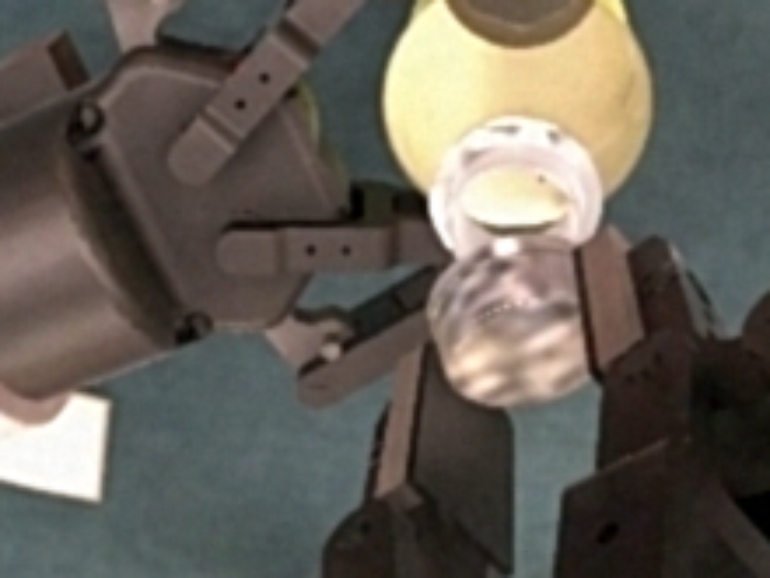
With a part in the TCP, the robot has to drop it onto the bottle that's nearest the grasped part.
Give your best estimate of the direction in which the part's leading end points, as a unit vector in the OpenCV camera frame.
[-0.26, -0.64, 0.72]
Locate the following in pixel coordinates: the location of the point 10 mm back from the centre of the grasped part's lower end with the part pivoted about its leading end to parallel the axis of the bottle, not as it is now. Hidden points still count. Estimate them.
(515, 329)
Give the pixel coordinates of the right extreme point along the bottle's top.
(586, 227)
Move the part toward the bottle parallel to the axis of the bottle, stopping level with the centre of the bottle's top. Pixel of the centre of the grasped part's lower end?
(514, 227)
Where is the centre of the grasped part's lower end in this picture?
(515, 296)
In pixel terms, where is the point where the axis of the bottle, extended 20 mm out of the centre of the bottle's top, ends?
(517, 284)
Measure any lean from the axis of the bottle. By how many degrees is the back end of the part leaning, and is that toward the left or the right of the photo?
13°, toward the right.
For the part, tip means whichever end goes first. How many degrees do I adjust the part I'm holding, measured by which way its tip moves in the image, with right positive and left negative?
13°
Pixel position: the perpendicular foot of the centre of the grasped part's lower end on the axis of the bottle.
(517, 296)
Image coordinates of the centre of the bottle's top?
(516, 228)
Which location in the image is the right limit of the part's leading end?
(600, 279)
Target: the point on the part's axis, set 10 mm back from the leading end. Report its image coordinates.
(530, 344)
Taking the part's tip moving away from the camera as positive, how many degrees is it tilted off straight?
-19°
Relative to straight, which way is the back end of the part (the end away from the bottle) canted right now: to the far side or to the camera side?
Far side
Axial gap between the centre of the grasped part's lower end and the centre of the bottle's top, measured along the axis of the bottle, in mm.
24.0 mm
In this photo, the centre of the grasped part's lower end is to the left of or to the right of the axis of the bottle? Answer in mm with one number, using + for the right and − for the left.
-0.3
